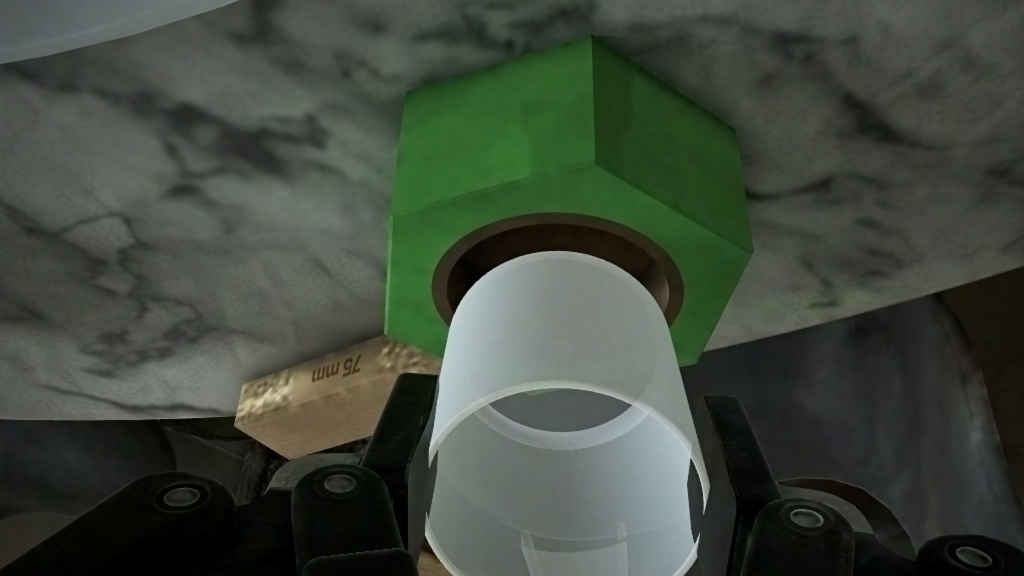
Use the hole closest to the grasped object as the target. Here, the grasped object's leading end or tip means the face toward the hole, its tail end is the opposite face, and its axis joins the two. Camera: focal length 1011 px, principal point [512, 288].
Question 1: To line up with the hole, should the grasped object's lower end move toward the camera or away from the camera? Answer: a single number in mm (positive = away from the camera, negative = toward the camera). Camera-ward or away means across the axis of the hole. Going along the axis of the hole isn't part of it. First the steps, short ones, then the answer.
Leading end at [559, 349], hole at [557, 297]
Gap along the axis ≈ 12.8 mm
Pushed straight in, it lands at [559, 297]
Its miss has a component of 0.1 px away from the camera
Scale that way ≈ 2.87 px/mm
Offset = 0.1 / 2.87 = 0.0 mm
So: 0.0

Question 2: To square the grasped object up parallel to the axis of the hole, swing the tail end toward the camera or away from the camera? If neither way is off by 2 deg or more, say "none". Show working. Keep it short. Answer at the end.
If it were straight, the grasped object would be seen about 57° from end-on
It's seen about 31° from end-on
Its tail end leans 57 - 31 = 26° toward the camera, so its leading end points away from the camera
So: Away

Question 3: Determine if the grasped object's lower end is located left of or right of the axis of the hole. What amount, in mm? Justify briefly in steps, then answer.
Leading end at [559, 349], hole at [557, 297]
Gap along the axis ≈ 12.8 mm
Pushed straight in, it lands at [559, 297]
Its miss has a component of 1.8 px right
Scale that way ≈ 4.84 px/mm
Offset = 1.8 / 4.84 = 0.4 mm
So: 0.4 mm right

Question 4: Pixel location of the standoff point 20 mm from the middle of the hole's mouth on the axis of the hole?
[557, 380]

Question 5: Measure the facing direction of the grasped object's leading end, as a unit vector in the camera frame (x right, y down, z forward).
[0.04, -0.46, 0.89]

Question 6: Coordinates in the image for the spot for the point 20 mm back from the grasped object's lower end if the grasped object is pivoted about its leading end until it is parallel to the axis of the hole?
[559, 438]

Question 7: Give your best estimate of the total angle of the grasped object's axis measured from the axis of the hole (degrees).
26
